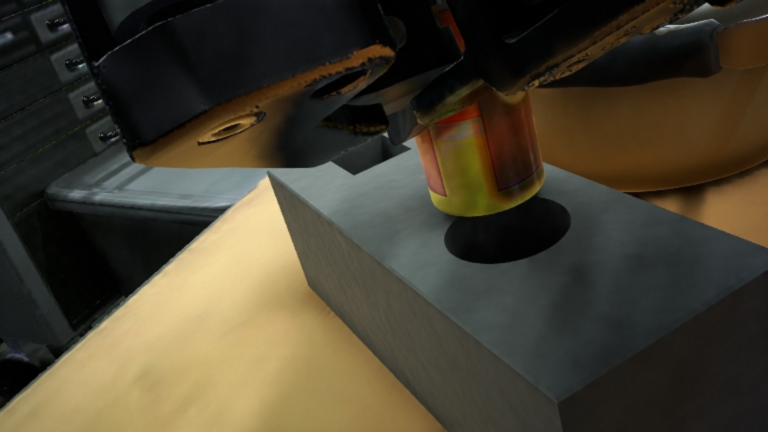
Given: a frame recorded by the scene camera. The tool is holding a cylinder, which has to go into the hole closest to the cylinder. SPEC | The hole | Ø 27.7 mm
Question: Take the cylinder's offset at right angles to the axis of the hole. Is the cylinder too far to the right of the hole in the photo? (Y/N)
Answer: N
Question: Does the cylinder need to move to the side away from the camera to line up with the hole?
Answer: No
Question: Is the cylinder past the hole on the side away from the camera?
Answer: Yes
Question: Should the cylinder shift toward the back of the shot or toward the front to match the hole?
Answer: Toward the front
